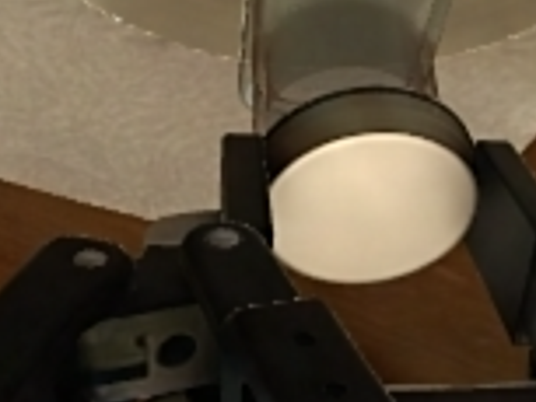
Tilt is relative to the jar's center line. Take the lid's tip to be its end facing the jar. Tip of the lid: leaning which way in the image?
Left
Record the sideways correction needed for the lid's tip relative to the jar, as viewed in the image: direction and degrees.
Right, 5°
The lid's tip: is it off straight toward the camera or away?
Away, by 5°.
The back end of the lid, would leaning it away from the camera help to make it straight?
Yes
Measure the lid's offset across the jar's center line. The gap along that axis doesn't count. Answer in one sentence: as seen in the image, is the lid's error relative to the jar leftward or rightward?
Its error is rightward.
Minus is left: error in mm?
2 mm
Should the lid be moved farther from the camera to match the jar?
No
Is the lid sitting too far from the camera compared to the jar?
Yes
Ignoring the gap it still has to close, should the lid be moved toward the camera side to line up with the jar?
Yes
